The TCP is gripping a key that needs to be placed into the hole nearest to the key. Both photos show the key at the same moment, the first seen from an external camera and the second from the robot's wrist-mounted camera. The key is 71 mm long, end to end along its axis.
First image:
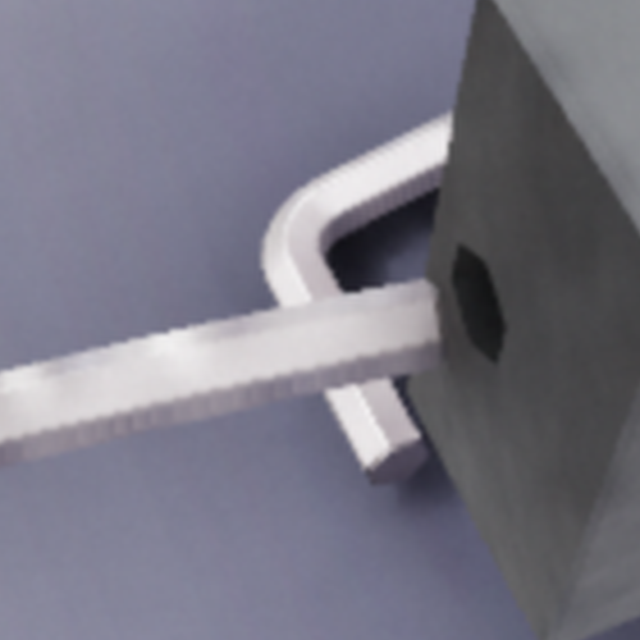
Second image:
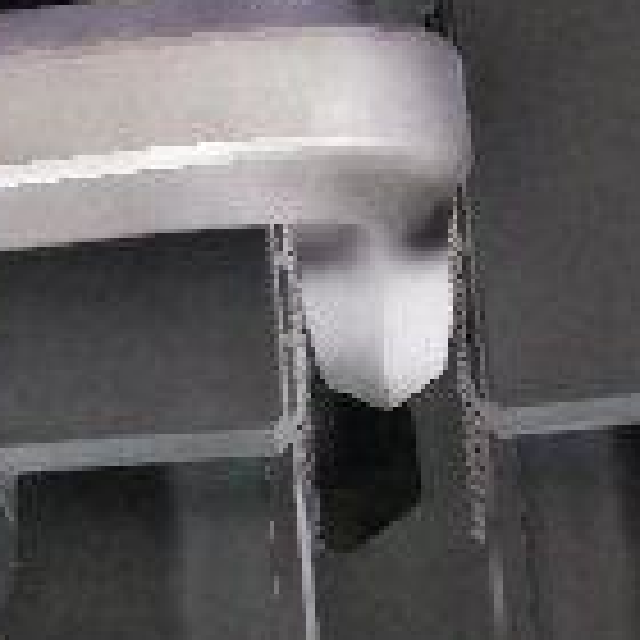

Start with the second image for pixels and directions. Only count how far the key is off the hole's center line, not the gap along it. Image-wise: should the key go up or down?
Down
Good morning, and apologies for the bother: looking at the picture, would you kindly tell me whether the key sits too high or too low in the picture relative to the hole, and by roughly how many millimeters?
Too high, by 5 mm
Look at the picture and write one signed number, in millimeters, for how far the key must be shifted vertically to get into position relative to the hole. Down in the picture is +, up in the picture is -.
+5 mm
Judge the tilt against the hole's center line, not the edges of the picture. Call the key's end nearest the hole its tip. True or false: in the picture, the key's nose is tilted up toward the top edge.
False
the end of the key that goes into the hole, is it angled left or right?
left
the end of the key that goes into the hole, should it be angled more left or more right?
right
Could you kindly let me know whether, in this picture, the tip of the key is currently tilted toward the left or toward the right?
The tip is tilted toward the left.
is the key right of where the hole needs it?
yes
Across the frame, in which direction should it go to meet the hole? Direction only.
left
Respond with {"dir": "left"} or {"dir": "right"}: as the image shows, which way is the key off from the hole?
{"dir": "right"}
